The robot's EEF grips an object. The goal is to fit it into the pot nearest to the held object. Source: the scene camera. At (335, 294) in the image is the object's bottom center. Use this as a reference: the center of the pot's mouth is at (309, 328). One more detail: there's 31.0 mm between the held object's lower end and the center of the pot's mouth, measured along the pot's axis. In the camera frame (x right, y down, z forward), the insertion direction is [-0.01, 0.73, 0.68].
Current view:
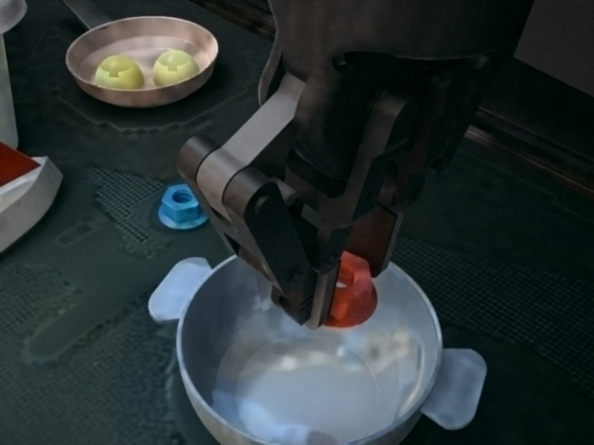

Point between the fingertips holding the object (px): (333, 275)
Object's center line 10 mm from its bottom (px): (339, 278)
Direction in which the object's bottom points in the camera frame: [-0.10, 0.69, 0.72]
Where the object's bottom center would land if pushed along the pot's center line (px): (332, 342)
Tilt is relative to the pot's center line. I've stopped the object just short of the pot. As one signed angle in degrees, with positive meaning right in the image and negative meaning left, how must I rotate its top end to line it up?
-5°
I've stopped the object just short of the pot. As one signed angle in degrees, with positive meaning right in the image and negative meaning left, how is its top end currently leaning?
5°
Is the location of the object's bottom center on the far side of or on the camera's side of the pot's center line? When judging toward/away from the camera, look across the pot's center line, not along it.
Camera's side
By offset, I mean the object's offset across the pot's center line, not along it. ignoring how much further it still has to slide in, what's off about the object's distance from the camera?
it's too close
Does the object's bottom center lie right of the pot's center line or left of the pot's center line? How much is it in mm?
Right, 10 mm
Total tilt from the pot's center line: 6°
